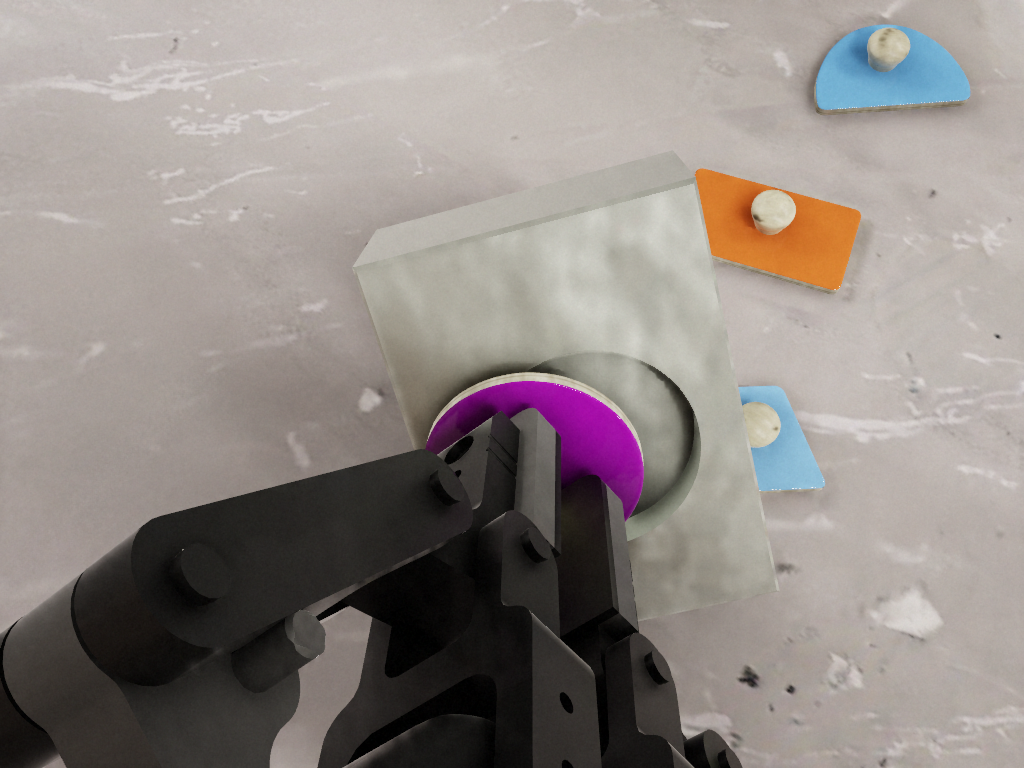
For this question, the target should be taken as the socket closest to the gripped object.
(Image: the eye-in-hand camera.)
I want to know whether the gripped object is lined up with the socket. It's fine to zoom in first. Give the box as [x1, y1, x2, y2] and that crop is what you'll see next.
[240, 168, 840, 768]
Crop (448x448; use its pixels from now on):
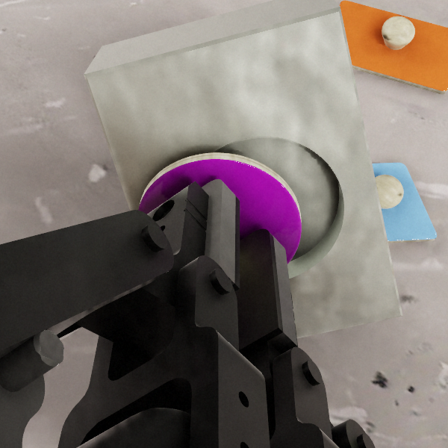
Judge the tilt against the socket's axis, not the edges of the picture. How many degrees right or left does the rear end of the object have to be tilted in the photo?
4° right.
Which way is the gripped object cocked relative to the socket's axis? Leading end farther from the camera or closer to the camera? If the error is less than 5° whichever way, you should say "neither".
closer
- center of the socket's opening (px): (262,212)
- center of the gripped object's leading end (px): (219,221)
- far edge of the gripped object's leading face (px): (225,283)
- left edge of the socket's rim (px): (180,217)
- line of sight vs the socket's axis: 26°
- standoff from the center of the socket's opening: 5.1 mm
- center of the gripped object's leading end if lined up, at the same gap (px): (263,221)
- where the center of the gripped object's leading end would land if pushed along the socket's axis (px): (219,212)
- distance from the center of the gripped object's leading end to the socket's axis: 11.4 mm
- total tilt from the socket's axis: 10°
